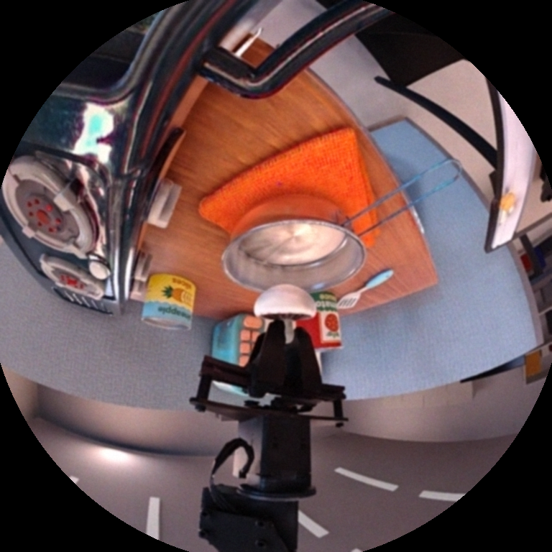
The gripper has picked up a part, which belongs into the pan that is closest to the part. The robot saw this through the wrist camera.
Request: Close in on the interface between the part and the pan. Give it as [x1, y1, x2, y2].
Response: [200, 140, 430, 370]
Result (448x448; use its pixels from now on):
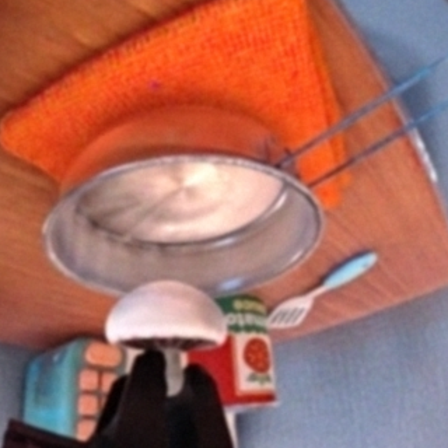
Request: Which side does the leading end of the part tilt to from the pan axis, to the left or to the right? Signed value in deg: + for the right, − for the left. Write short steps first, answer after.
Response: Leading end at [166, 282]
30 mm back along its center line: [166, 360]
If it were straight, that would be at [170, 358]
The difference has a component of 4.3 px to the left
At about 2.75 px/mm, that's 4.3 / 2.75 = 1.6 mm
Its rear end leans asin(1.6 / 30) = 3° that way, so its leading end points to the right
So: 3
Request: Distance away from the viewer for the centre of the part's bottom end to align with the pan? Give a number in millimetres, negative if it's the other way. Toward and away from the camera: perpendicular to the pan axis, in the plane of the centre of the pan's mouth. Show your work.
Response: Leading end at [166, 282], pan at [182, 251]
Gap along the axis ≈ 4.6 mm
Pushed straight in, it lands at [166, 271]
Its miss has a component of 19.4 px away from the viewer
Scale that way ≈ 1.2 px/mm
Offset = 19.4 / 1.2 = 16.2 mm
So: -16.2
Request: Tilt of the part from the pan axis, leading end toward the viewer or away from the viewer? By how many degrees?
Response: 7° toward
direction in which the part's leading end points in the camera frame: [0.02, -0.94, 0.33]
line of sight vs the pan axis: 62°
